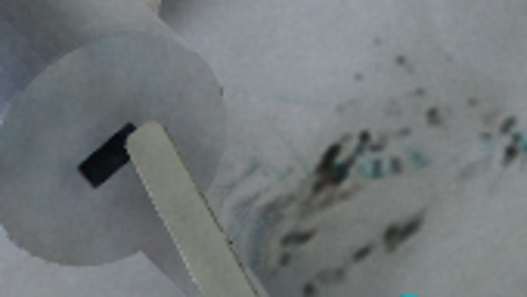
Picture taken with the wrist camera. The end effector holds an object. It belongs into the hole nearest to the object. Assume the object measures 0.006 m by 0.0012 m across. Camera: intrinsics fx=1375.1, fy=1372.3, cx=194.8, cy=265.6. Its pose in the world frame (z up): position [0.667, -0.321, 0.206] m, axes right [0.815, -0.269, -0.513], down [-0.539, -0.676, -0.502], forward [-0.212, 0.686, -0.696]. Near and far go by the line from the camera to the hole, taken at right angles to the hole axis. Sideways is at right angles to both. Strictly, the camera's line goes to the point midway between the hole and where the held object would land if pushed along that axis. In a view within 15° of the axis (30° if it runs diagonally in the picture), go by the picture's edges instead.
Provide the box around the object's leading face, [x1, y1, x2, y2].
[121, 114, 160, 143]
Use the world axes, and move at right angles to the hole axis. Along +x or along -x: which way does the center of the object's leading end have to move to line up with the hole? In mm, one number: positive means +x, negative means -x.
-5
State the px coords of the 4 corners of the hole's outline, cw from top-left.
[74, 168], [130, 120], [148, 143], [94, 190]
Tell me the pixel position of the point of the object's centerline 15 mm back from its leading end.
[183, 208]
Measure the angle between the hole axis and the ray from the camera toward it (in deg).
39
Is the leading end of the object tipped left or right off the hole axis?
right
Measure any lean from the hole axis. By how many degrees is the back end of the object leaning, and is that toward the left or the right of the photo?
11°, toward the left.
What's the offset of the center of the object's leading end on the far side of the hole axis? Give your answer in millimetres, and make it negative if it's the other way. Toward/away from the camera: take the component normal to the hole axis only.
-2
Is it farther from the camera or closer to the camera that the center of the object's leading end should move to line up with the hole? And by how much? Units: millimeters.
2 mm farther
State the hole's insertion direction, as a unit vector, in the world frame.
[-0.24, 0.97, 0.00]
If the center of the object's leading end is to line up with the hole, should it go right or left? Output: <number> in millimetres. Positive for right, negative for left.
-5
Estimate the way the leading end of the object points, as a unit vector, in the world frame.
[-0.04, 0.98, 0.19]
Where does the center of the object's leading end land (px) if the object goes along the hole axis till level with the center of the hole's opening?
[132, 120]
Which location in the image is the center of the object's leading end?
[140, 129]
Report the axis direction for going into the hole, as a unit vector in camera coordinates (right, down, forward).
[-0.46, -0.53, 0.72]
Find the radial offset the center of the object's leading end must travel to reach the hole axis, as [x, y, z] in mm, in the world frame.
[-5.3, -1.3, -2.1]
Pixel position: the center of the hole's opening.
[112, 156]
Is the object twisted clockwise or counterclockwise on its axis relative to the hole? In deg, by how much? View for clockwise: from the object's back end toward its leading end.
3° counterclockwise
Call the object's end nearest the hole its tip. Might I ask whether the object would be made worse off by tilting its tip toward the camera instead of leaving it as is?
Yes
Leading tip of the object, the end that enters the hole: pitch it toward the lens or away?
Away
